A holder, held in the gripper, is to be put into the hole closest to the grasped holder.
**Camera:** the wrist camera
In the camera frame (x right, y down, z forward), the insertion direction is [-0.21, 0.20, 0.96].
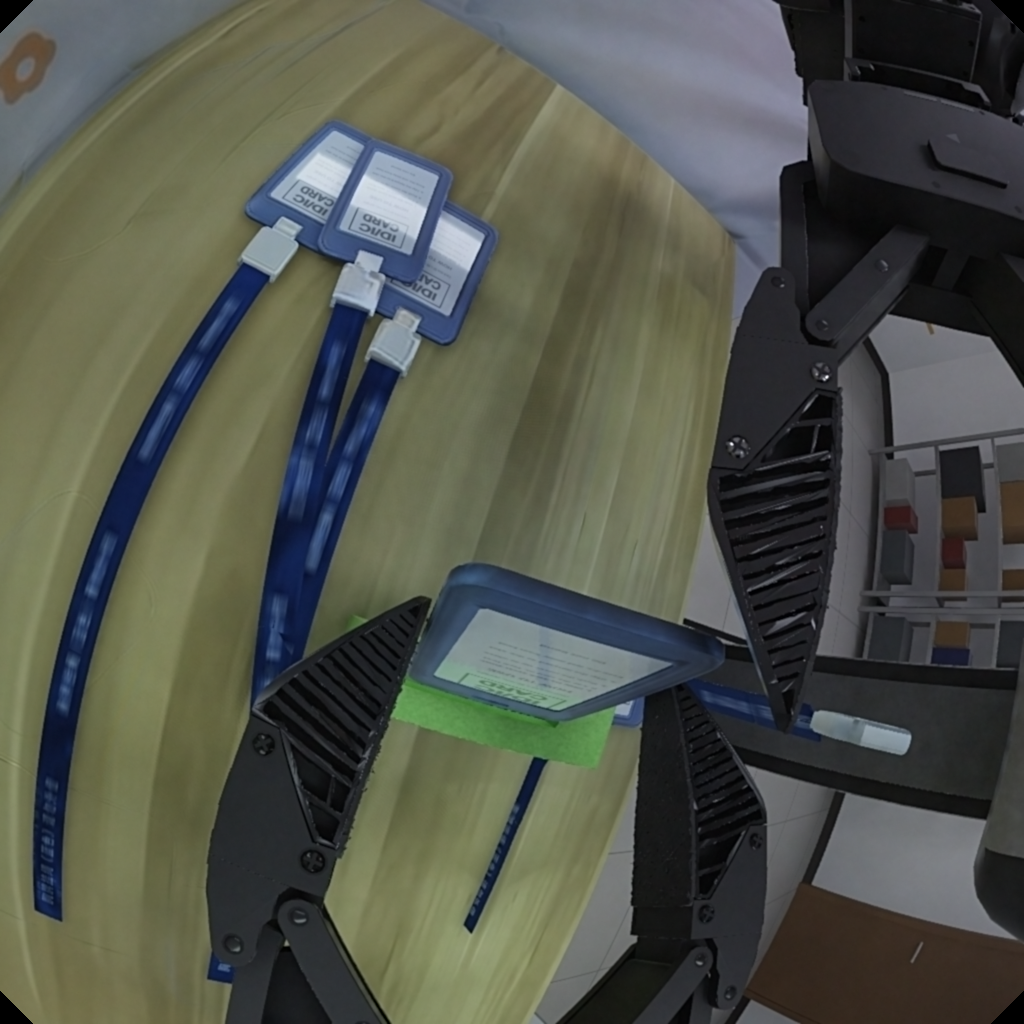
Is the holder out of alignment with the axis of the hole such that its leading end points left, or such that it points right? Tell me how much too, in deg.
left, 5.2°
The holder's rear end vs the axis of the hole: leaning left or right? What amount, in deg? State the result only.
right, 5.2°
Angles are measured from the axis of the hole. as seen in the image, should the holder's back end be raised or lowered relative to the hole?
it should be lowered.
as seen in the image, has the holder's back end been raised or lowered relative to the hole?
it's been raised.
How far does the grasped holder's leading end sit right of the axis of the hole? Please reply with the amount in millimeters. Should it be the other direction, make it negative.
2.5
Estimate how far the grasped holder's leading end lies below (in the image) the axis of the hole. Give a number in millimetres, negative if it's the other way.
0.4
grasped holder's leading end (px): (486, 698)
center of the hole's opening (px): (479, 695)
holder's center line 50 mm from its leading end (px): (524, 674)
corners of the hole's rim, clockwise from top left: (397, 656), (564, 705), (557, 728), (389, 680)
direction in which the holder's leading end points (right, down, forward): [-0.28, 0.50, 0.82]
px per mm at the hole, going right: 2.4
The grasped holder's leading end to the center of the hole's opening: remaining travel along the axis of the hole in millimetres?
Hard to tell when looking along the axis: probably 0 to 20 mm. A look from the side would settle it.
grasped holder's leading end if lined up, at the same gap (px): (480, 697)
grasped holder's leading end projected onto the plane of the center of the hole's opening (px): (485, 696)
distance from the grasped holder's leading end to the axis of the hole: 2.6 mm
